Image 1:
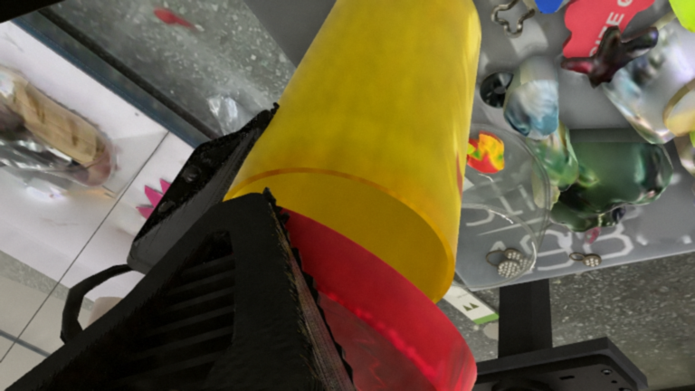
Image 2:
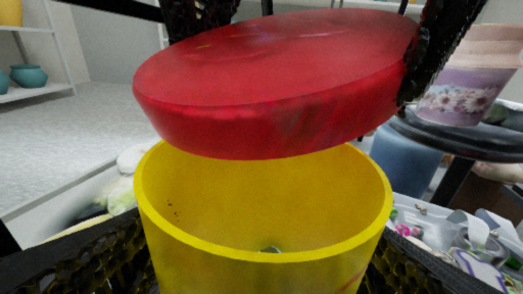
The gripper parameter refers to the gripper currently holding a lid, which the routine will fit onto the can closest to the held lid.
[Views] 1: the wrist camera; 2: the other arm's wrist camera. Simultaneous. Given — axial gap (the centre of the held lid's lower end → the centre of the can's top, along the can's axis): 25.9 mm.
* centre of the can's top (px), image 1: (332, 256)
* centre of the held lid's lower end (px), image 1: (332, 305)
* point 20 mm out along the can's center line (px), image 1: (317, 306)
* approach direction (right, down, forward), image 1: [0.22, -0.71, 0.67]
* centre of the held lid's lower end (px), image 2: (270, 76)
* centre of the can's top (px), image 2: (264, 155)
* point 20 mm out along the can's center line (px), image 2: (269, 101)
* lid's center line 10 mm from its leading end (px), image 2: (267, 48)
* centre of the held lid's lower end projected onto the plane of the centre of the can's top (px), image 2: (265, 140)
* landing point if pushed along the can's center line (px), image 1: (351, 237)

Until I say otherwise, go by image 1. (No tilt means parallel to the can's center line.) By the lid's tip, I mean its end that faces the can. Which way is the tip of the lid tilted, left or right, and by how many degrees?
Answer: Right, 17 degrees

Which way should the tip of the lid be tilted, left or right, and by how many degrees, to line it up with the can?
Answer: Left, 17 degrees

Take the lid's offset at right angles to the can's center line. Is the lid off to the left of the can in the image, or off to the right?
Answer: It's off to the right.

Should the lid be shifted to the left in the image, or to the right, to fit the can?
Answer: It should be shifted to the left.

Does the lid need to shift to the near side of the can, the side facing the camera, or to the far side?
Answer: far

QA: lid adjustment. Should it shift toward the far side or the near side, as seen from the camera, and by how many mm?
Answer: Far side, 13.6 mm

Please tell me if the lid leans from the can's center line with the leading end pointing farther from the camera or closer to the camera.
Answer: closer

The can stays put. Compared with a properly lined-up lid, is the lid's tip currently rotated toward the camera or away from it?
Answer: The tip is rotated 11° toward the camera.
